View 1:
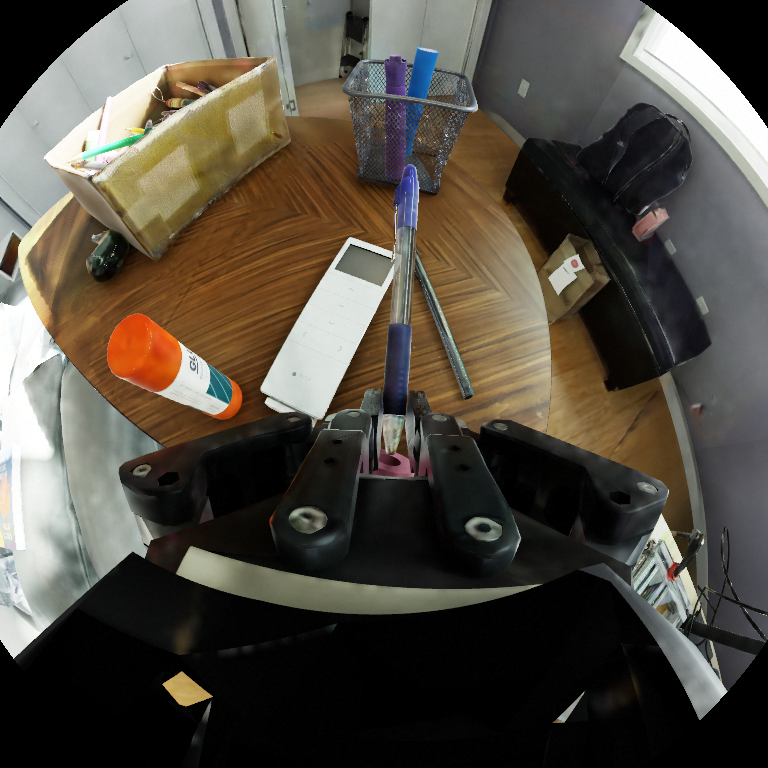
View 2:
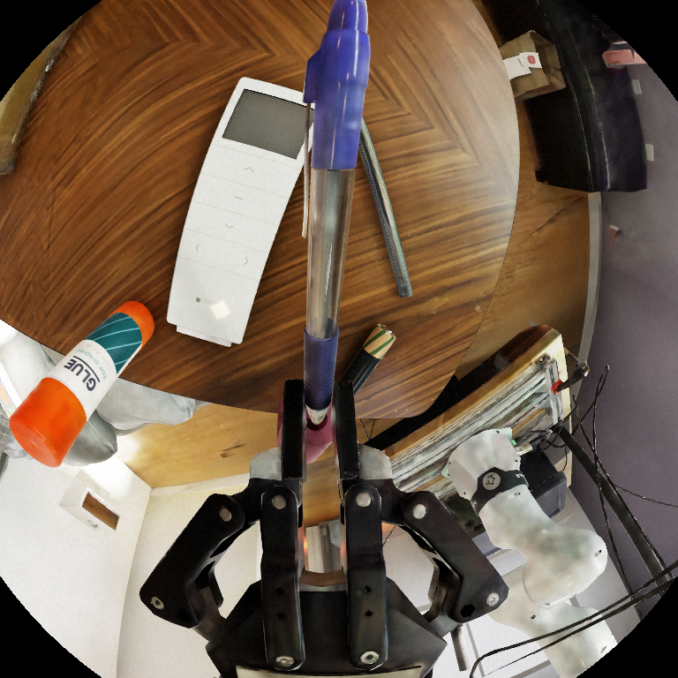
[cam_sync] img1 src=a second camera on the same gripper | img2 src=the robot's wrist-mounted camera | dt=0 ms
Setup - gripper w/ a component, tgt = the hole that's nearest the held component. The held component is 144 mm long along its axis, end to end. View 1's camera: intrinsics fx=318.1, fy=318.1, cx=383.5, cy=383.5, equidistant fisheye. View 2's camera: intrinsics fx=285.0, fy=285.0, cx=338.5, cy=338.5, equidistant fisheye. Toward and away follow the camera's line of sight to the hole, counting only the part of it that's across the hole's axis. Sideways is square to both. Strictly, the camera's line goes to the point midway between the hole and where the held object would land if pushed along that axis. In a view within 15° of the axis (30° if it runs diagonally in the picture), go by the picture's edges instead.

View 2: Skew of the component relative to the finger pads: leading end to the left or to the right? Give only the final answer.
left
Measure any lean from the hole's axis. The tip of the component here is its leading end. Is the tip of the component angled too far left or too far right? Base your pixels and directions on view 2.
Too far right
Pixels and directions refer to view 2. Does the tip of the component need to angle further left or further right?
Further left
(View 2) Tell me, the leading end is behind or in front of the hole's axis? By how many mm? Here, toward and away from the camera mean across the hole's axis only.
in front, 3.0 mm
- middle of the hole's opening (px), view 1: (388, 459)
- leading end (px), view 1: (390, 454)
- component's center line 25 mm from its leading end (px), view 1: (394, 399)
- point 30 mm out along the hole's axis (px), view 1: (407, 399)
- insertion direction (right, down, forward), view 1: [-0.28, 0.95, 0.13]
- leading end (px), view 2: (316, 421)
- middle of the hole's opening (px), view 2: (315, 417)
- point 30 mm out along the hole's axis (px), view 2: (332, 387)
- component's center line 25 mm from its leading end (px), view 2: (318, 390)
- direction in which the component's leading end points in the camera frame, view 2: [-0.08, 0.71, 0.70]
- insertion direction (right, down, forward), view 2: [-0.30, 0.61, 0.73]
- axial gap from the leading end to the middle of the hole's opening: 4.0 mm
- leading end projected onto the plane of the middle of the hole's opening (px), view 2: (314, 424)
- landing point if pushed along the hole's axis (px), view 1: (388, 462)
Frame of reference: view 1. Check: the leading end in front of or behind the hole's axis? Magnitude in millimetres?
in front, 3.4 mm
